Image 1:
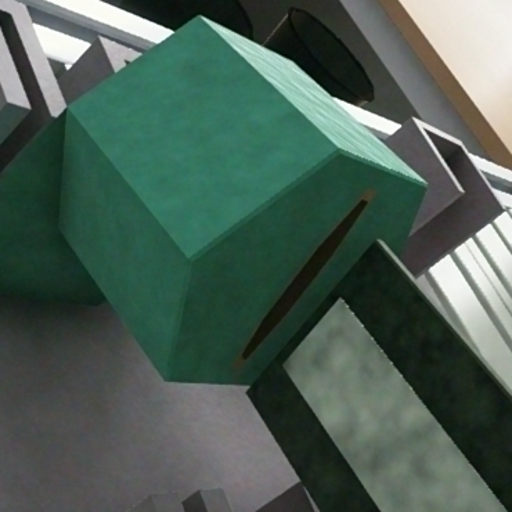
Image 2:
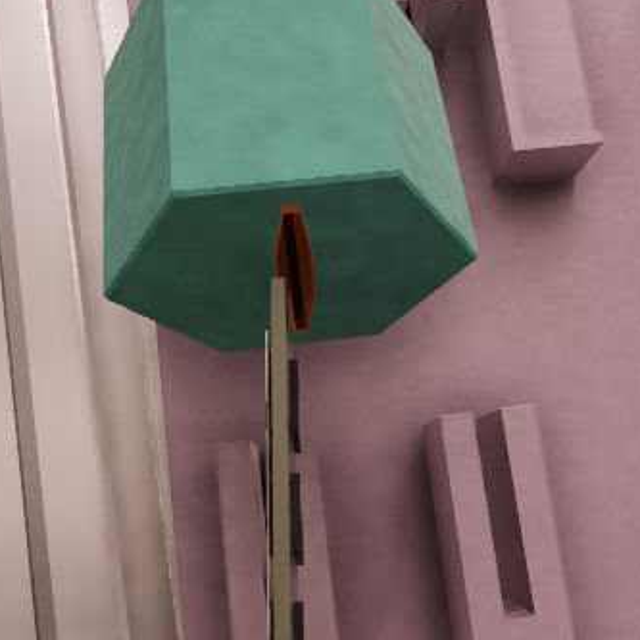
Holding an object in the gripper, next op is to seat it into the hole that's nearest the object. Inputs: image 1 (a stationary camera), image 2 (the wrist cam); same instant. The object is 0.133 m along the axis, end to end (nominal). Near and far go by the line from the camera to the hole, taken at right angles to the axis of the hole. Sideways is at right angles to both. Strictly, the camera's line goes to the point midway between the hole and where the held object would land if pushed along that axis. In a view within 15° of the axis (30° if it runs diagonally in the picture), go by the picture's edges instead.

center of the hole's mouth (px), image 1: (301, 282)
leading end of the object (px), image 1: (311, 318)
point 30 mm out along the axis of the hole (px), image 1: (430, 429)
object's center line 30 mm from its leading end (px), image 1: (432, 483)
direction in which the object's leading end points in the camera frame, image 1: [-0.46, -0.62, 0.63]
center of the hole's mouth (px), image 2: (296, 278)
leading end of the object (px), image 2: (284, 330)
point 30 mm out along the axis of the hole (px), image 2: (322, 501)
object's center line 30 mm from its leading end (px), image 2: (287, 567)
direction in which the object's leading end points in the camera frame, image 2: [-0.06, -0.91, 0.42]
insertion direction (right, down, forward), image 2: [-0.15, -0.88, 0.45]
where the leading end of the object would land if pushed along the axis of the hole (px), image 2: (279, 286)
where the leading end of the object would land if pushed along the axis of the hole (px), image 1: (285, 289)
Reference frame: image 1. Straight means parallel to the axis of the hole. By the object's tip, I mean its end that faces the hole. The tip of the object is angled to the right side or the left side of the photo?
It is angled to the right side.
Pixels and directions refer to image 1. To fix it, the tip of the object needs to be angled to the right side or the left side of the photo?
It needs to be angled to the left side.
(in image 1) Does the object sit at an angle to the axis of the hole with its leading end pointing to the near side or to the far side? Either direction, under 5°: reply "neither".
neither
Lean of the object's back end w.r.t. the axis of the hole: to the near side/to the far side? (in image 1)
near side
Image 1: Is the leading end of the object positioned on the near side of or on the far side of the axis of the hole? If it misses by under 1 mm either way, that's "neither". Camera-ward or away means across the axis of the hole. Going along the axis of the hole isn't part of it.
near side
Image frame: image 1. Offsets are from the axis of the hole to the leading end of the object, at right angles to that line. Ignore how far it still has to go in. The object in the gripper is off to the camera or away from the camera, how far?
To the camera, 2 mm.
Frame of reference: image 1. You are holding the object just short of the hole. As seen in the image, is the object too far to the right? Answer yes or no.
No
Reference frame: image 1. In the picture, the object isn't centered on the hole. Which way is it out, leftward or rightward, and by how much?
Leftward, 2 mm
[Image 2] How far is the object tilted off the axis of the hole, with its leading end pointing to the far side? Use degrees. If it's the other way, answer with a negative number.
-2
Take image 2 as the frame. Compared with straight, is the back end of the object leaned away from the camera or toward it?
Away from the camera
